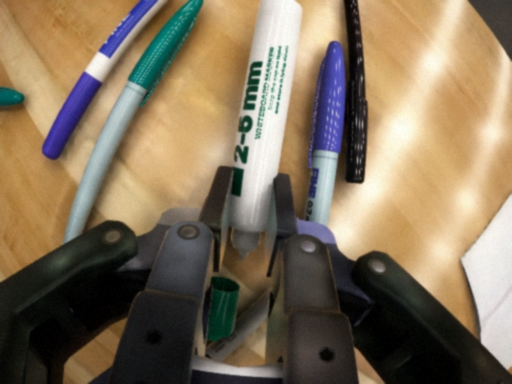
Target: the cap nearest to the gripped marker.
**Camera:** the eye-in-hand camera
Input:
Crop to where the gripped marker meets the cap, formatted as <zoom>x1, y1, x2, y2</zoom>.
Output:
<zoom>130, 130, 310, 310</zoom>
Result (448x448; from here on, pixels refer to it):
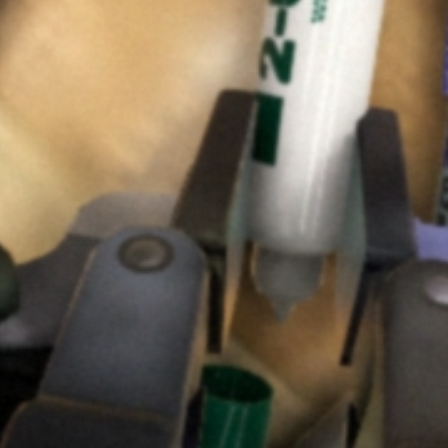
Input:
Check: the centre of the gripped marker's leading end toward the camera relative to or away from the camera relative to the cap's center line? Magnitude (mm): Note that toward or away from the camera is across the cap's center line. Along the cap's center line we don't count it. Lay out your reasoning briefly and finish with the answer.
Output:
Leading end at (280, 322), cap at (230, 383)
Gap along the axis ≈ 11.9 mm
Pushed straight in, it lands at (265, 383)
Its miss has a component of 7.8 px away from the camera
Scale that way ≈ 2.38 px/mm
Offset = 7.8 / 2.38 = 3.3 mm
Answer: Away, 3.3 mm
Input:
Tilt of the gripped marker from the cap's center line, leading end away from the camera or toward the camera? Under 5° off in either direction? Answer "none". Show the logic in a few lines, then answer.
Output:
If it were straight, the gripped marker would be seen about 71° from end-on
It's seen about 64° from end-on
Its back end leans 71 - 64 = 7° toward the camera, so its leading end points away from the camera
Answer: Away
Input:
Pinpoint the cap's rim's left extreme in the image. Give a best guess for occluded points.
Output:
(190, 372)
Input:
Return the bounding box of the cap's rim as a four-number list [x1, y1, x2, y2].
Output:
[190, 364, 271, 403]
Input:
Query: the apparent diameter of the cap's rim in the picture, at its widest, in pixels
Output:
83 px
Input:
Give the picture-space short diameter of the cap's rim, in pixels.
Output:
34 px
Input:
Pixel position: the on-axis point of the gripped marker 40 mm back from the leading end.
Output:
(316, 86)
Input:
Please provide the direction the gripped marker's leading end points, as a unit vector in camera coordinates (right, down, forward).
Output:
[-0.15, 0.97, 0.19]
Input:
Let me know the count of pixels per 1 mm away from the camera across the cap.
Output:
2.5
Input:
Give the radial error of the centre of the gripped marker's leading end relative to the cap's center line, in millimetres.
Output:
6.6 mm
